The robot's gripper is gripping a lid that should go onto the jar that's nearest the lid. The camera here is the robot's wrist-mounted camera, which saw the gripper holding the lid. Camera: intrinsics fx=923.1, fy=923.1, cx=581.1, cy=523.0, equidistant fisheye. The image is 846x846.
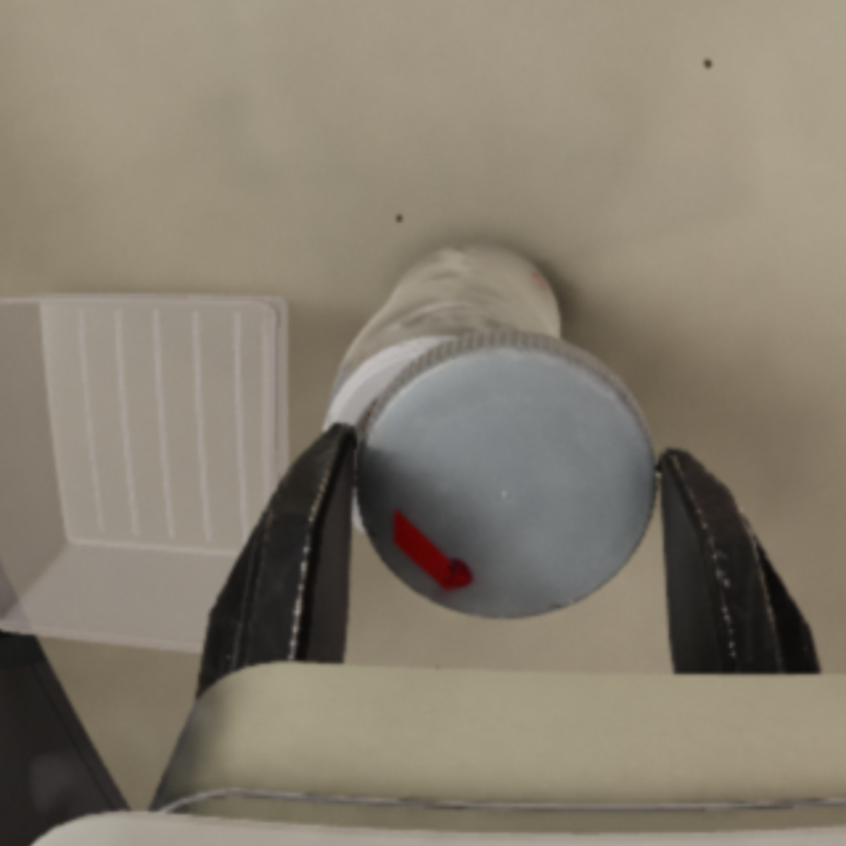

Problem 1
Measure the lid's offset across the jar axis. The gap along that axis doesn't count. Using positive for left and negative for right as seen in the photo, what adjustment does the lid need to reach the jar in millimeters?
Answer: +12.2 mm
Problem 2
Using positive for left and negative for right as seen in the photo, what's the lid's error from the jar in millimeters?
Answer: -12.2 mm
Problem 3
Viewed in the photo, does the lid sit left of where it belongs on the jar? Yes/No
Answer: No
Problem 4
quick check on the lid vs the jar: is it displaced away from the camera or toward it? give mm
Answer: toward the camera, 5.5 mm
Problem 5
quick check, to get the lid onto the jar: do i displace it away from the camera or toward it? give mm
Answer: away from the camera, 5.5 mm
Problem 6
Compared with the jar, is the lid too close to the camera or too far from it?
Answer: Too close
